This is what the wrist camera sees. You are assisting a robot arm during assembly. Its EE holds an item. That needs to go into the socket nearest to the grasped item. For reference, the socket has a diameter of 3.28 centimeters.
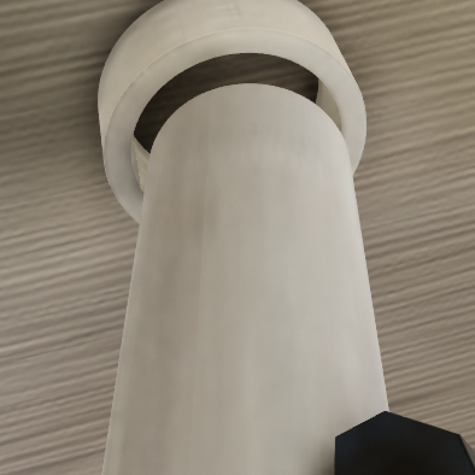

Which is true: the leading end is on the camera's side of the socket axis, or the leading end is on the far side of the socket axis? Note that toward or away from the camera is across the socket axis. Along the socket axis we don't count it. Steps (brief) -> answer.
Leading end at [249, 167], socket at [238, 146]
Gap along the axis ≈ 7.4 mm
Pushed straight in, it lands at [240, 138]
Its miss has a component of 7.3 px towards the camera
Scale that way ≈ 5.28 px/mm
Offset = 7.3 / 5.28 = 1.4 mm
Answer: Camera's side

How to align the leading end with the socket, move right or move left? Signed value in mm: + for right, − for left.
-0.7

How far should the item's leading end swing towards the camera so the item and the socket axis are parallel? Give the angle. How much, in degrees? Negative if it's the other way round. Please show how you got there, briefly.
If it were straight, the item would be seen about 38° from end-on
It's seen about 34° from end-on
Its rear end leans 38 - 34 = 4° towards the camera, so its leading end points away from the camera
Answer: 4

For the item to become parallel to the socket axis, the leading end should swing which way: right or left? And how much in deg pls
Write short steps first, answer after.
Leading end at [249, 167]
50 mm back along its center line: [251, 443]
If it were straight, that would be at [336, 449]
The difference has a component of 79.4 px left
At about 9.62 px/mm, that's 79.4 / 9.62 = 8.3 mm
Its rear end leans asin(8.3 / 50) = 10° that way, so its leading end points right
Answer: Left, 10°

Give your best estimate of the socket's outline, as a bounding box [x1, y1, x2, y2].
[131, 53, 341, 231]

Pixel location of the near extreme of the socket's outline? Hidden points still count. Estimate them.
[211, 59]

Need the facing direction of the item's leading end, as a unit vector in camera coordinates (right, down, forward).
[-0.01, -0.44, 0.90]

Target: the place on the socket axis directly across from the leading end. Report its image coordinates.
[247, 175]
